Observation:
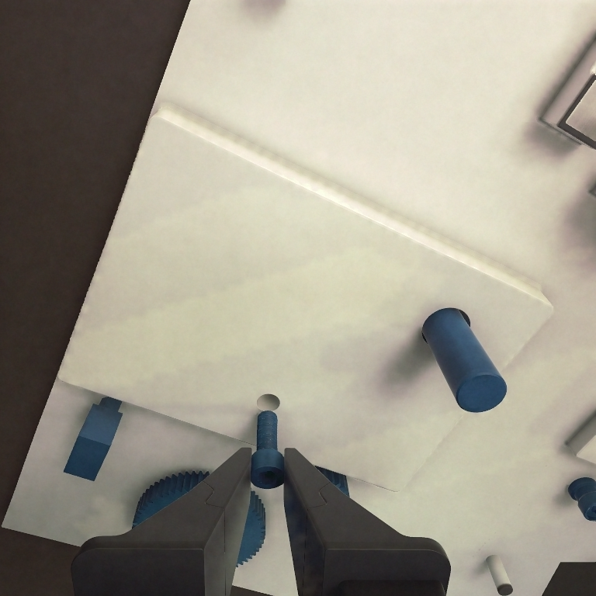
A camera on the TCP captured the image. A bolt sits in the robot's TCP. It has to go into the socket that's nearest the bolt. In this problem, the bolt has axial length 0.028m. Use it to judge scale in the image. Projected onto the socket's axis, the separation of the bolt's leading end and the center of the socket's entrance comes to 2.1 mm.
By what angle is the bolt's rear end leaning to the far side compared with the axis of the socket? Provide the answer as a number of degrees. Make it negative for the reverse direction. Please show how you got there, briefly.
Leading end at [267, 417]
20 mm back along its center line: [267, 459]
If it were straight, that would be at [267, 456]
The difference has a component of 3.2 px to the far side
At about 2.02 px/mm, that's 3.2 / 2.02 = 1.6 mm
Its rear end leans asin(1.6 / 20) = 5° that way, so its leading end points to the near side
Final answer: +5

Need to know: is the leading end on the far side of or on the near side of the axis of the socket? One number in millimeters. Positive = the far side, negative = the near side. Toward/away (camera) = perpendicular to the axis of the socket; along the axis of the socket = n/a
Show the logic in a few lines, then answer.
Leading end at [267, 417], socket at [268, 403]
Gap along the axis ≈ 2.1 mm
Pushed straight in, it lands at [267, 414]
Its miss has a component of 10.8 px to the far side
Scale that way ≈ 1.96 px/mm
Offset = 10.8 / 1.96 = 5.5 mm
Final answer: +5.5

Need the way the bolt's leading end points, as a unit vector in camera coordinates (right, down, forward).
[-0.05, -0.56, 0.83]

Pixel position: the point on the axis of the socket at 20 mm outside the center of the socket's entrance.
[268, 440]
